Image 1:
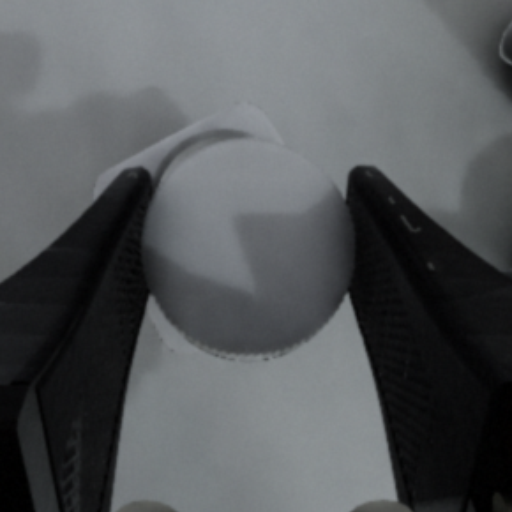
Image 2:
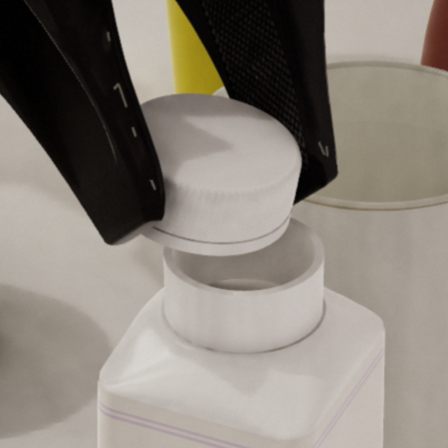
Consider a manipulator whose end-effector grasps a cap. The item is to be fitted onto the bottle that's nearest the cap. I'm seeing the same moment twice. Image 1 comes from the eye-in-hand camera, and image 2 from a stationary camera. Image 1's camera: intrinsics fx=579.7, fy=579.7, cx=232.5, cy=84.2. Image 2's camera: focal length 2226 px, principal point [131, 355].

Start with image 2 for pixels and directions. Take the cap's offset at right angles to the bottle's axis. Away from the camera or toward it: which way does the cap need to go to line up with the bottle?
toward
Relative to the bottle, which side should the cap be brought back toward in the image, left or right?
Right
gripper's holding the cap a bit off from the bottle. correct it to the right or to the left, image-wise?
to the right
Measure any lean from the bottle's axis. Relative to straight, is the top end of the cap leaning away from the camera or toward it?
It leans 3 degrees toward the camera.
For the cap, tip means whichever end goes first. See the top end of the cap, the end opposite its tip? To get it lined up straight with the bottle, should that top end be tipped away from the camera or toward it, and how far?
Away from the camera, 3 degrees.
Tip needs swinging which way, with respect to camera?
Toward the camera.
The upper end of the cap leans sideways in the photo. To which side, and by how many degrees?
Right, 10°
